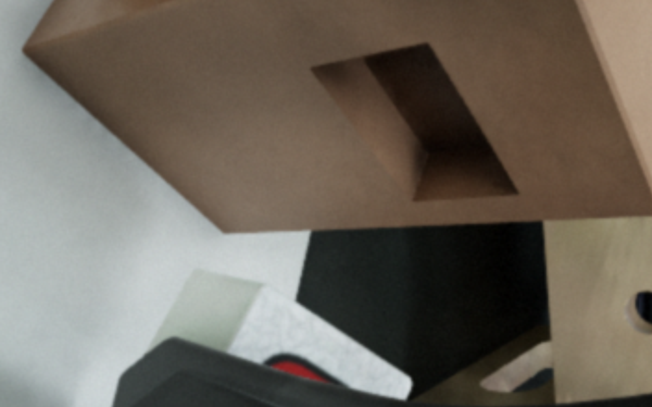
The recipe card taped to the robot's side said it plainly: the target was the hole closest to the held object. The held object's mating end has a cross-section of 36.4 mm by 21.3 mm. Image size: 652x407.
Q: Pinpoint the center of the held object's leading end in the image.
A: [306, 323]

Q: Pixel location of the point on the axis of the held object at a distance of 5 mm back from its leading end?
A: [293, 350]

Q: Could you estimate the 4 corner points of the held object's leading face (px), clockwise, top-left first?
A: [194, 264], [265, 280], [415, 380], [337, 355]

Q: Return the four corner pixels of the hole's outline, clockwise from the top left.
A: [307, 67], [429, 42], [520, 194], [411, 201]

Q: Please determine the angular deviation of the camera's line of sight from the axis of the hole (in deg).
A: 54°

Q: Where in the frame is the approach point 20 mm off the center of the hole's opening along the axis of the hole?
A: [385, 230]

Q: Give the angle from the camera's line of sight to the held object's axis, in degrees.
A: 82°

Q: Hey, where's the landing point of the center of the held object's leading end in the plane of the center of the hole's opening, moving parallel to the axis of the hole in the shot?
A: [370, 153]

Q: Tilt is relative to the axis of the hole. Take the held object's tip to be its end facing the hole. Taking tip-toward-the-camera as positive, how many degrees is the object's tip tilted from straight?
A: 12 degrees

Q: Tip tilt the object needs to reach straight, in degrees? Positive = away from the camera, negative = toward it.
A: +12°

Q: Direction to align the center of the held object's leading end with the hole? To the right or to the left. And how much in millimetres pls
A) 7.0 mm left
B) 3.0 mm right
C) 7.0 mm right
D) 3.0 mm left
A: C

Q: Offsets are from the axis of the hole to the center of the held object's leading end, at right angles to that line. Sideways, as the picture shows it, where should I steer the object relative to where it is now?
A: Further right

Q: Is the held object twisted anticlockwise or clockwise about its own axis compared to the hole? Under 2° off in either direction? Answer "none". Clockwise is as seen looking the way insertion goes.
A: Anticlockwise

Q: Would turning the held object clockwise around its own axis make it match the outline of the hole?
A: Yes

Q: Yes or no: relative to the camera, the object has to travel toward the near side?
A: Yes

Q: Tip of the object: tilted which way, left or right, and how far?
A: 7° to the right

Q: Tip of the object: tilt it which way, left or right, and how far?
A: 7° to the left
